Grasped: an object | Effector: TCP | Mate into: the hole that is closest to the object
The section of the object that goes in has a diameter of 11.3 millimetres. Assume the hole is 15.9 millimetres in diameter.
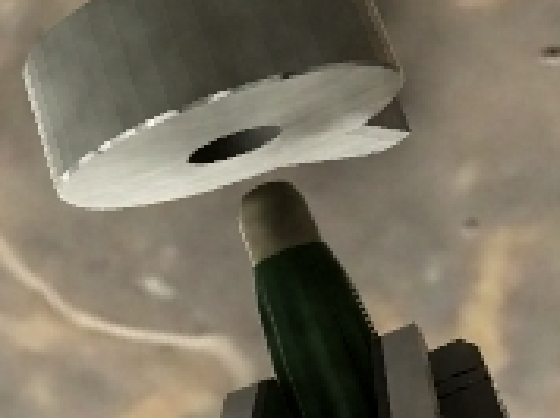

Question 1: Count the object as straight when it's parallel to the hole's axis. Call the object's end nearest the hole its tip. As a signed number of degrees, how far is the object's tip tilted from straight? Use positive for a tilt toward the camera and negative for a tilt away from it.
-9°
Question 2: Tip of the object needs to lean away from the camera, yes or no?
No
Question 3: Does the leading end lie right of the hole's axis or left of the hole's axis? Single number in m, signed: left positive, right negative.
-0.0020
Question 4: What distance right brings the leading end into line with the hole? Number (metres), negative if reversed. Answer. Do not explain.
-0.0020
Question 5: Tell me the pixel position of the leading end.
(263, 187)
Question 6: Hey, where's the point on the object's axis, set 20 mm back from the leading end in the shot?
(306, 303)
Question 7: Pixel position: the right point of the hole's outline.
(282, 128)
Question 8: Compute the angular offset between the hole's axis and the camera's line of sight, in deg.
77
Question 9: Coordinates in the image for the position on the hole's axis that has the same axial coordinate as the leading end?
(250, 189)
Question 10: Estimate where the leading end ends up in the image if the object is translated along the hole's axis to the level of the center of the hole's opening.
(247, 143)
